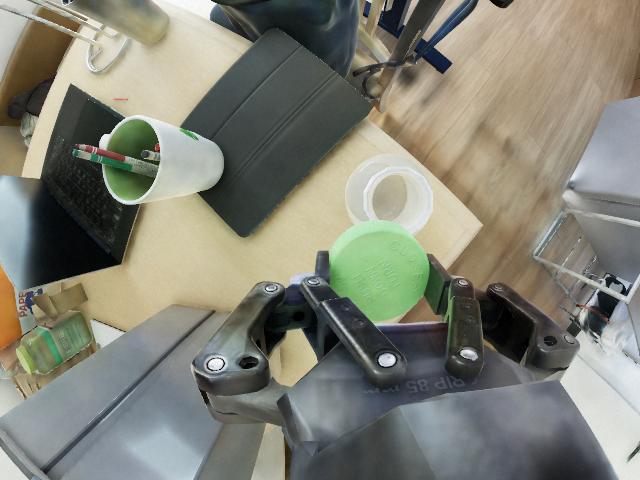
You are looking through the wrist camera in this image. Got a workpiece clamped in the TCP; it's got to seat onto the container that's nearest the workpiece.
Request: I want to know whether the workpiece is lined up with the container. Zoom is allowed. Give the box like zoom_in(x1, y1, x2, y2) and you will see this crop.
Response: zoom_in(200, 130, 460, 390)
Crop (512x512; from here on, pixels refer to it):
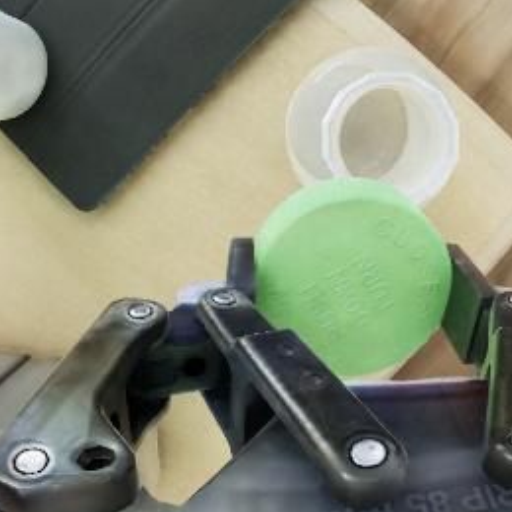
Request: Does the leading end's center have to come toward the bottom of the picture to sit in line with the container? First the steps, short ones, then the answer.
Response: Leading end at (344, 267), container at (393, 141)
Gap along the axis ≈ 37.9 mm
Pushed straight on, it lands at (334, 238)
Its miss has a component of 98.6 px toward the bottom of the picture
Scale that way ≈ 2.64 px/mm
Offset = 98.6 / 2.64 = 37.3 mm
Final answer: no
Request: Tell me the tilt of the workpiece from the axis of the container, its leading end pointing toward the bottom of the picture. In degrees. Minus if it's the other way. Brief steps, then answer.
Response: Leading end at (344, 267)
10 mm back along its center line: (349, 282)
If it were straight, that would be at (348, 277)
The difference has a component of 5.1 px toward the bottom of the picture
At about 3.22 px/mm, that's 5.1 / 3.22 = 1.6 mm
Its rear end leans asin(1.6 / 10) = 9° that way, so its leading end points toward the top of the picture
Final answer: -9
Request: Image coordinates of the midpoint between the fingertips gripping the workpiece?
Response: (344, 259)
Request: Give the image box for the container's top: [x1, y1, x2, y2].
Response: [324, 71, 458, 209]
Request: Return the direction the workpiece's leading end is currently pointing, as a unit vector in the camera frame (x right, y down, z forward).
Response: [0.03, -0.35, 0.93]
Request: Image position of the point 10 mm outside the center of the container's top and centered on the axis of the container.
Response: (399, 143)
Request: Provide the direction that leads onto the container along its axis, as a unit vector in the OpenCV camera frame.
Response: [0.09, -0.20, 0.98]
